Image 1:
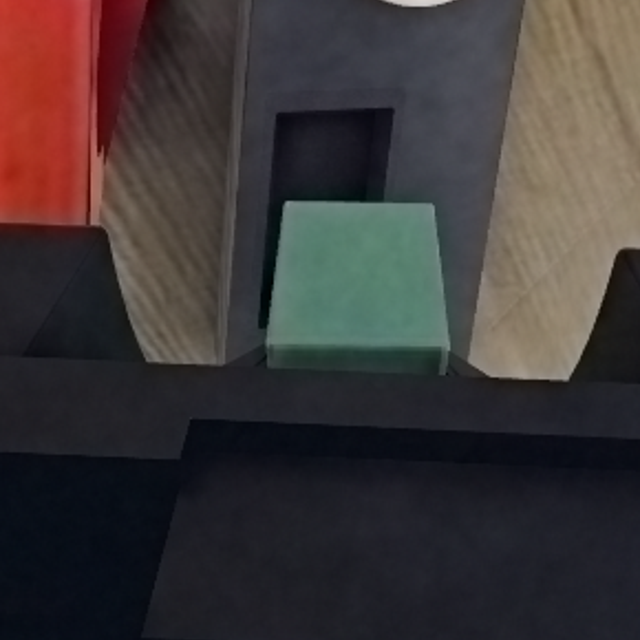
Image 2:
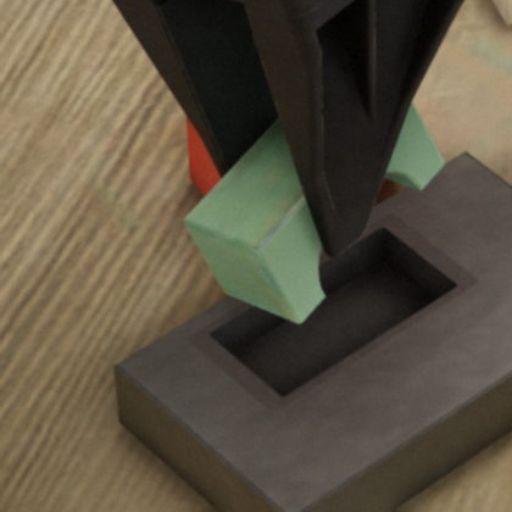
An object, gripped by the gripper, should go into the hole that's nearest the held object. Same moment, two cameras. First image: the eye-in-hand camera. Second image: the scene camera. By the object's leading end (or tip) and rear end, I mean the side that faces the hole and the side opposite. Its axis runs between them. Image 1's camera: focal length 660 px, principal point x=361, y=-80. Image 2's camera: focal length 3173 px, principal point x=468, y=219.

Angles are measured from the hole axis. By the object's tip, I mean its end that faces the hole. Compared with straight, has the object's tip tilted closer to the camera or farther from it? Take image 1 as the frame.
Closer to the camera.

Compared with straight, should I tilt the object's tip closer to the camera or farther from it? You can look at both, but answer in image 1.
Farther from the camera.

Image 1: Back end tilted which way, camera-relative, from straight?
Away from the camera.

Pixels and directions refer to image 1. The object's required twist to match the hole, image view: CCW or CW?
CW

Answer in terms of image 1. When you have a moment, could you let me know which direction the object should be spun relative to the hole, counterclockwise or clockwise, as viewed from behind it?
Clockwise

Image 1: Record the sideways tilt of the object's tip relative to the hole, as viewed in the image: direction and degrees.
Right, 19°

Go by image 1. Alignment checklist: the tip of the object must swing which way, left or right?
left

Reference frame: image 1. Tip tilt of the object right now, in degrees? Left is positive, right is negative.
-19°

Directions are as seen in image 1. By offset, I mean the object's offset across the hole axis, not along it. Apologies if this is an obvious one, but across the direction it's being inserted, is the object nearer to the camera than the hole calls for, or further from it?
nearer

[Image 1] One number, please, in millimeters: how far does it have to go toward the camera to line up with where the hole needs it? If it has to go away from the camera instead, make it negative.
-1.5 mm
